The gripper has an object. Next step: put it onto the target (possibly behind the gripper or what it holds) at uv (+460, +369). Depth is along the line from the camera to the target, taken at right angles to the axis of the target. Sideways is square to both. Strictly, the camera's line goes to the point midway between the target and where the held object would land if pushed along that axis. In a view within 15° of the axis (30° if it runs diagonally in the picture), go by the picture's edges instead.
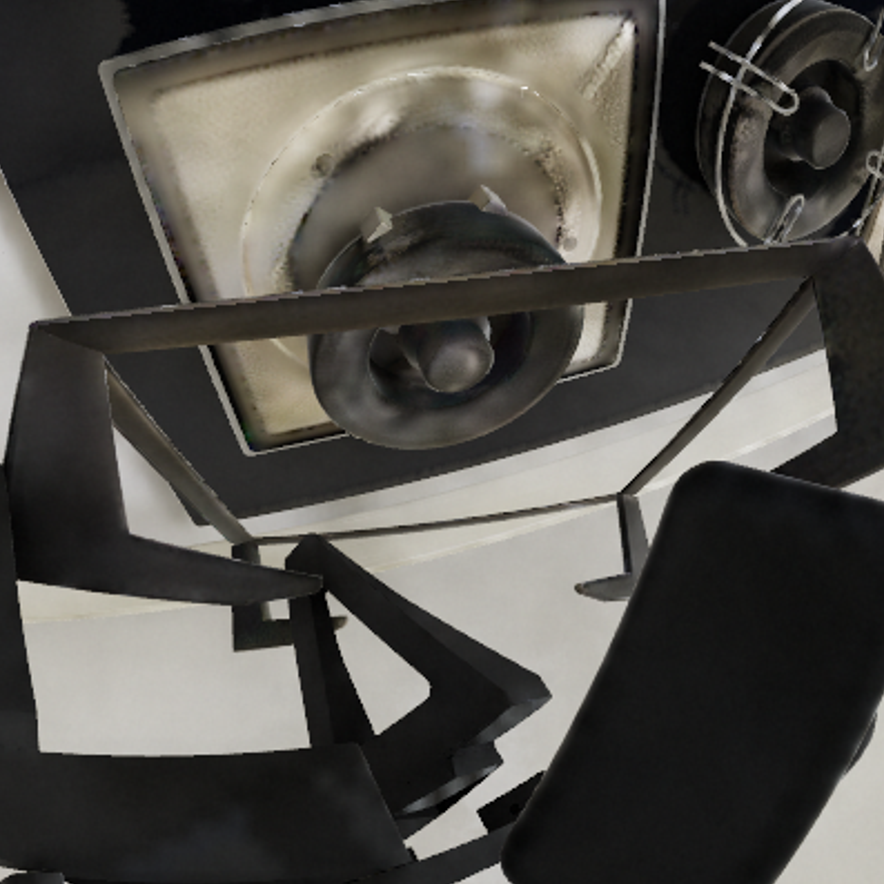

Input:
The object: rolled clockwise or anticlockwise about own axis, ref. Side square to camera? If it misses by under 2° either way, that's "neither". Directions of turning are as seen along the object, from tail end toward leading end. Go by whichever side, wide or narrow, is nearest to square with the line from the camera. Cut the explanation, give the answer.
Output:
Clockwise
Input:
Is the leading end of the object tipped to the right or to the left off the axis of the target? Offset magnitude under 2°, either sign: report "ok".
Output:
Right
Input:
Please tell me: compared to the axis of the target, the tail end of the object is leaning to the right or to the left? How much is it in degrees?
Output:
Left, 11°
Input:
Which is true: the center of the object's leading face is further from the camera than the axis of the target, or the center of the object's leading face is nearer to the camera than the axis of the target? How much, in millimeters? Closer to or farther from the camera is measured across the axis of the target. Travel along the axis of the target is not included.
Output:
Nearer, 8.4 mm
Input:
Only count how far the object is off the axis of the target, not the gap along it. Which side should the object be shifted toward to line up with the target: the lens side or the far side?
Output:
the far side
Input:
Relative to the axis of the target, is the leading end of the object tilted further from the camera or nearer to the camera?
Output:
Nearer
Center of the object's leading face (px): (459,452)
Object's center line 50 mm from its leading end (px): (479,585)
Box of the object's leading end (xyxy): [22, 232, 866, 543]
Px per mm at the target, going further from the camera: 1.5
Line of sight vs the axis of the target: 49°
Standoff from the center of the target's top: 45.8 mm
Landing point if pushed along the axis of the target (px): (427,368)
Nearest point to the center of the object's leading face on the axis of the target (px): (494,452)
